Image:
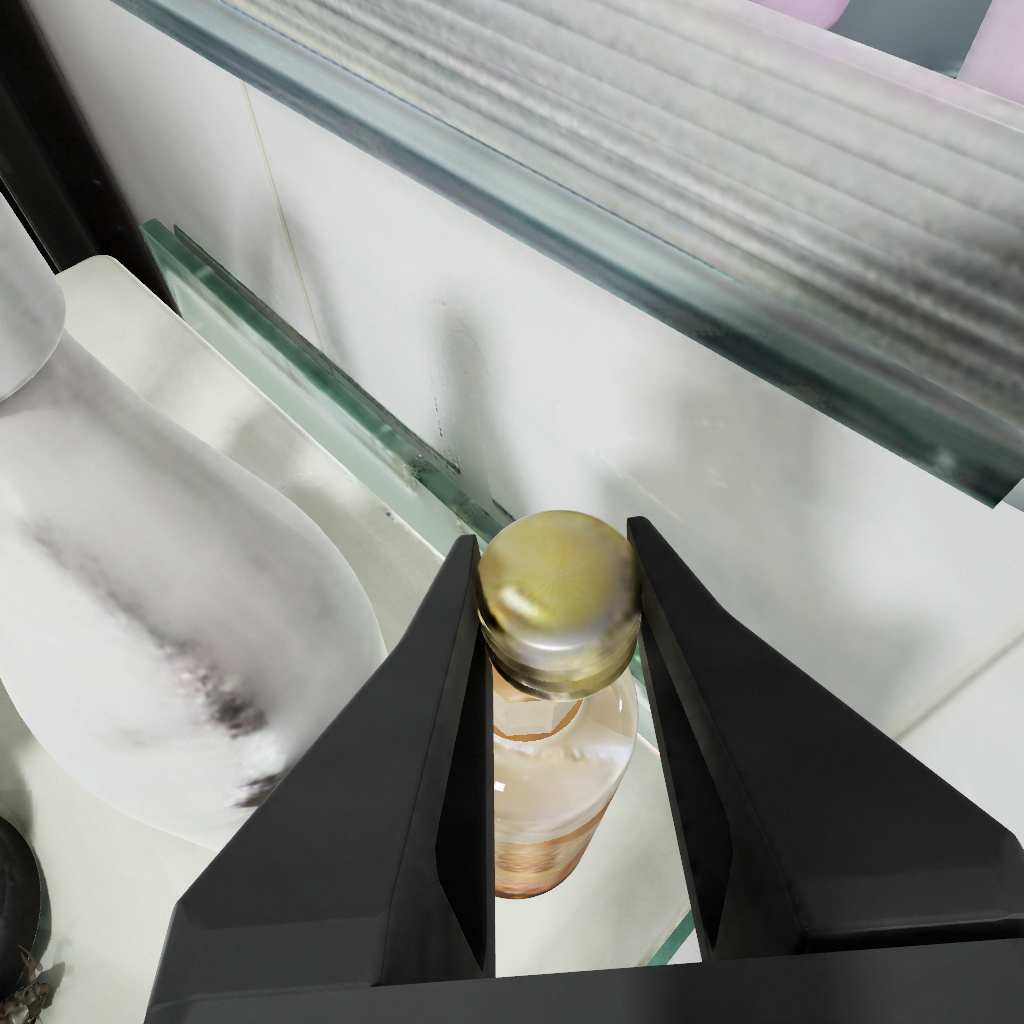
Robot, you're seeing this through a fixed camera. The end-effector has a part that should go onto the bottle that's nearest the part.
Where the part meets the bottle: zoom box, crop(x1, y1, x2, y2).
crop(420, 470, 780, 830)
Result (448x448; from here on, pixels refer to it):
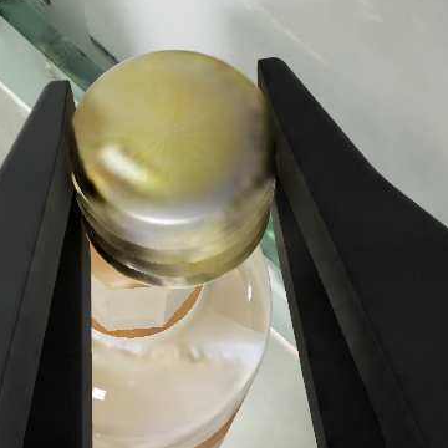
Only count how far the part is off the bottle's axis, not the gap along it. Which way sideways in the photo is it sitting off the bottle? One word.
right
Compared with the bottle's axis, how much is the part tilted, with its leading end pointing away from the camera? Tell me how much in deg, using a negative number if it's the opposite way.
-1
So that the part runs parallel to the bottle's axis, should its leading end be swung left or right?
left
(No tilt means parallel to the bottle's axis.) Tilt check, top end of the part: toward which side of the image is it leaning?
Left
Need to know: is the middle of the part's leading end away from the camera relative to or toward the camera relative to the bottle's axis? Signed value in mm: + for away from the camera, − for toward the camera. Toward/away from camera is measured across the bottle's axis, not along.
3
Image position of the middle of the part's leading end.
(174, 195)
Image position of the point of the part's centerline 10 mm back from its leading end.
(171, 162)
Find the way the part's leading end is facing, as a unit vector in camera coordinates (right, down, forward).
[0.08, 0.55, 0.83]
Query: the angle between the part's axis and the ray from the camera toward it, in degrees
25
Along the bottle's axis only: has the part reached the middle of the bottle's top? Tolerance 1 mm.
no
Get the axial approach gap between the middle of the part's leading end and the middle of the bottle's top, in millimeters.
6
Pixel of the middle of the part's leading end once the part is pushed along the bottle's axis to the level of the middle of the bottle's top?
(172, 211)
